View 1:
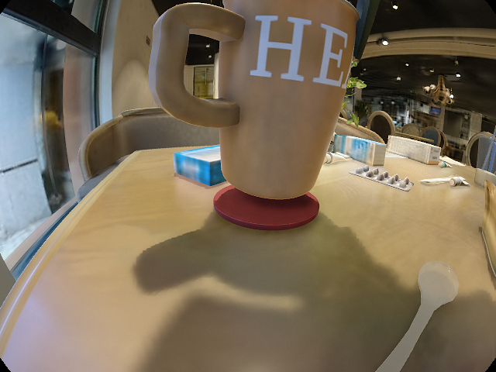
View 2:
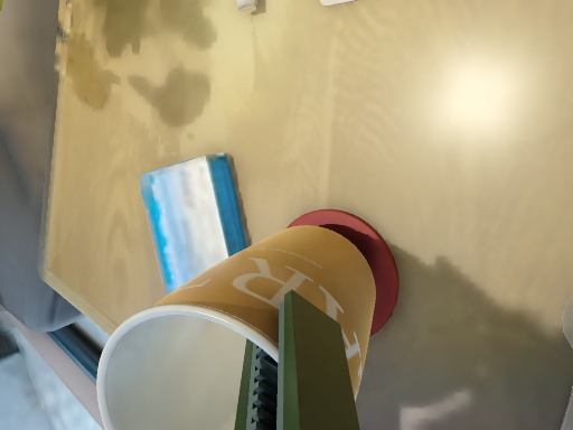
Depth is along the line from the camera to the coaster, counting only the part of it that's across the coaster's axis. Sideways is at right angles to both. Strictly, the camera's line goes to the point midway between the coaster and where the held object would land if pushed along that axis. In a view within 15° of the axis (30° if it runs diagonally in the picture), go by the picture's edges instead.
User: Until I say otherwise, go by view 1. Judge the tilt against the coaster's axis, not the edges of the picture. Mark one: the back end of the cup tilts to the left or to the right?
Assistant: right
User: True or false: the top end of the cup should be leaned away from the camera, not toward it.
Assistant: True
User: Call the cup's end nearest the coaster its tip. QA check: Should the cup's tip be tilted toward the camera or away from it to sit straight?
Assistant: The tip should be tilted 11° toward the camera.
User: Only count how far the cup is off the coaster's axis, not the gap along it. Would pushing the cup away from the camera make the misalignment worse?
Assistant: Yes
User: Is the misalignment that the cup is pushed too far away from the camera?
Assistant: Yes
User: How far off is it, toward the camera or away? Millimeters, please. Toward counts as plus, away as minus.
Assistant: -1.6 mm
